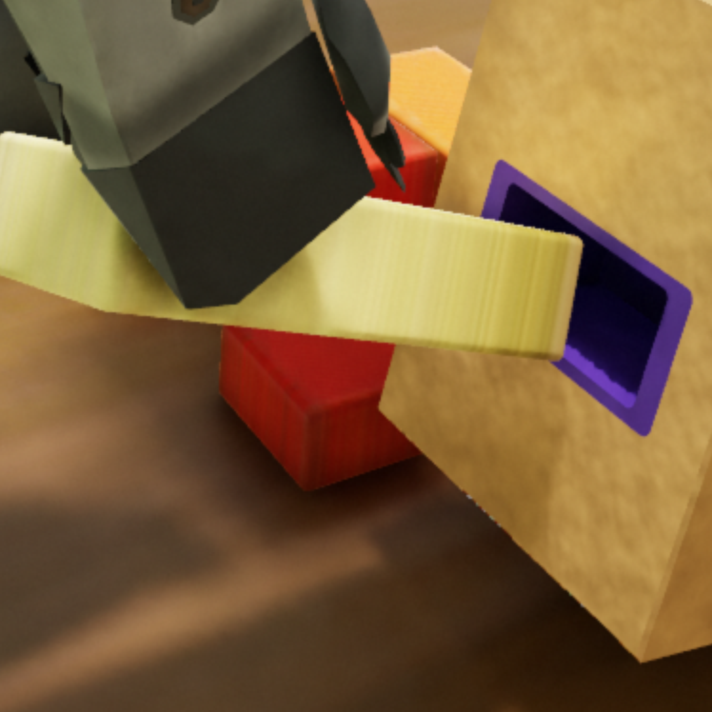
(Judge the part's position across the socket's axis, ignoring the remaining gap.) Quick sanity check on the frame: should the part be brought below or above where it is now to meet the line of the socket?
Below
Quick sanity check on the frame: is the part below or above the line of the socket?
Above
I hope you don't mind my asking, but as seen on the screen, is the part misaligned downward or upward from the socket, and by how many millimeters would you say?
Upward, 1.7 mm
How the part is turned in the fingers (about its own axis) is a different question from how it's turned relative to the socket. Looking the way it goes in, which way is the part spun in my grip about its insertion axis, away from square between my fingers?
Counterclockwise
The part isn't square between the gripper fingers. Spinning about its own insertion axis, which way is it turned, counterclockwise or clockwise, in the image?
counterclockwise
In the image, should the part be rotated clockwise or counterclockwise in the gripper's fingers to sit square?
clockwise
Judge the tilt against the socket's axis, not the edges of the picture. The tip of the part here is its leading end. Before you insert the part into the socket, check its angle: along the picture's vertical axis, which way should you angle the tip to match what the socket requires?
Up
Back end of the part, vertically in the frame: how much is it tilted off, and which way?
9°, up
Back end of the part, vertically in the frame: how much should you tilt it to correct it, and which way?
9°, down
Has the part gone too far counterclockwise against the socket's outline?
Yes
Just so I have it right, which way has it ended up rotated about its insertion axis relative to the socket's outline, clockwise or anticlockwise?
Anticlockwise
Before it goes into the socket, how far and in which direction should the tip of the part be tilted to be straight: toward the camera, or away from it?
3° toward the camera
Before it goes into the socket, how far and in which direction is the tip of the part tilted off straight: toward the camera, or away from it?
3° away from the camera
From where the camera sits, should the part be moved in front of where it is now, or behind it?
in front
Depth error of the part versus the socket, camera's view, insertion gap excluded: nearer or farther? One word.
farther
